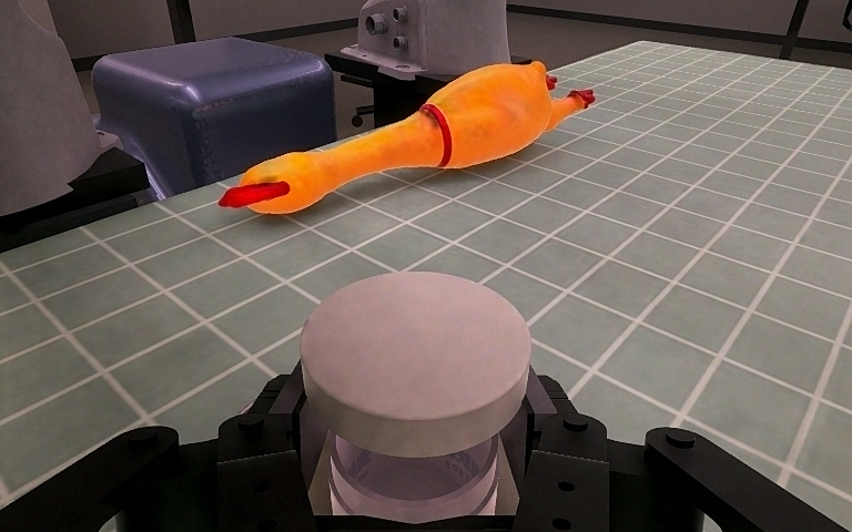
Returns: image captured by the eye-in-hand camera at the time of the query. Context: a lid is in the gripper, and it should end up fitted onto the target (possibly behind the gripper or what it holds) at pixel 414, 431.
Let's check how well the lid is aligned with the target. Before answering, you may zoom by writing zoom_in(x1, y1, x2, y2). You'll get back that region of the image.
zoom_in(180, 152, 560, 532)
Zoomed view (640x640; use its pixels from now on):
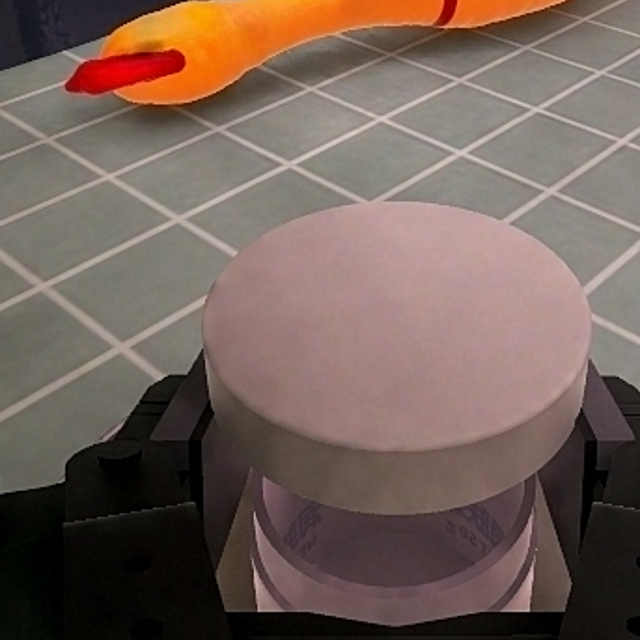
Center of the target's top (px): [394, 470]
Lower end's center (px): [397, 365]
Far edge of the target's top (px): [395, 372]
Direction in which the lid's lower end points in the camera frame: [-0.02, 0.85, 0.52]

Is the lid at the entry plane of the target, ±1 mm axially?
No
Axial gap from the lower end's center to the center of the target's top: 25.3 mm
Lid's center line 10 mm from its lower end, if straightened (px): [397, 310]
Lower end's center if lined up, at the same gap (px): [395, 350]

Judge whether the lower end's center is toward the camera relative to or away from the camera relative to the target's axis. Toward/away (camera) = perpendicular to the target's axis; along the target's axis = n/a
Toward

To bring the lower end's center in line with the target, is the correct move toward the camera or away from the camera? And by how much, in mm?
Away, 3.2 mm

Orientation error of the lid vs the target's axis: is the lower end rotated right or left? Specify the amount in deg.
0°

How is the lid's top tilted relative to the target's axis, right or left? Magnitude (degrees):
0°
